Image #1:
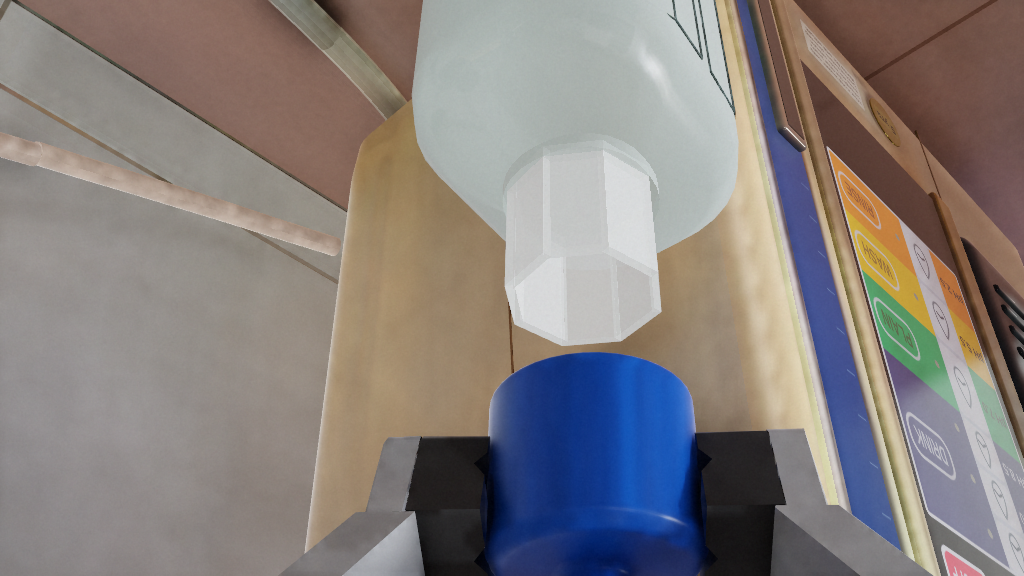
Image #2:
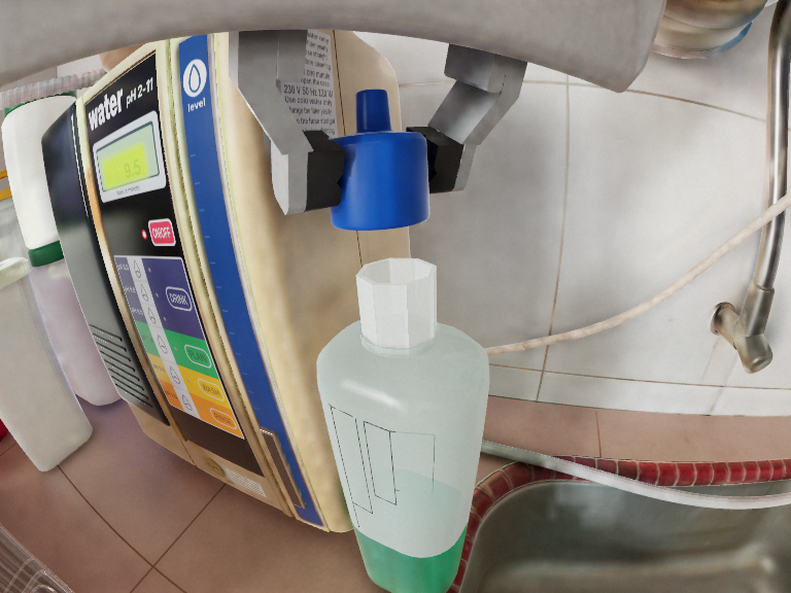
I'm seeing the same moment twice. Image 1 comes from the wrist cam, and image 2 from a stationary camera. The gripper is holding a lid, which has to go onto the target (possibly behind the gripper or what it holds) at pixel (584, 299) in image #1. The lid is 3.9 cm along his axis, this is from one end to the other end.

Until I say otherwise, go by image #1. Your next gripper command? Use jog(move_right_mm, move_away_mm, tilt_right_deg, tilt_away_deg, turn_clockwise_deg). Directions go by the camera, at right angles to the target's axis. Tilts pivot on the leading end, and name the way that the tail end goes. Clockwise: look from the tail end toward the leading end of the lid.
jog(-0.4, -7.7, 0, -1, 0)

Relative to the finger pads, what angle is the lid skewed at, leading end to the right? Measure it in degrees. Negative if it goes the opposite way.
-1
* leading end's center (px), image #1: (590, 406)
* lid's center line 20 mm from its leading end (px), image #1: (595, 536)
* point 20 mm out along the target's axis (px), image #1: (588, 415)
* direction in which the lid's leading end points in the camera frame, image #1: [0.02, -0.79, 0.62]
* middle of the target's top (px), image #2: (396, 270)
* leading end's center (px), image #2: (380, 220)
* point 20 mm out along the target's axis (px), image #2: (393, 201)
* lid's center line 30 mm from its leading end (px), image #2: (373, 118)
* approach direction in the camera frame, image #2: [0.05, 0.91, 0.41]
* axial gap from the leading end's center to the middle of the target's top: 13.7 mm
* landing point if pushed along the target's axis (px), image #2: (383, 263)
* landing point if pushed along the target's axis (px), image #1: (587, 330)

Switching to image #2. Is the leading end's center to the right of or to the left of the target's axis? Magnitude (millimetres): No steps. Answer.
left, 3.9 mm

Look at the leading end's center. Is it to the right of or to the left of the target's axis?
left
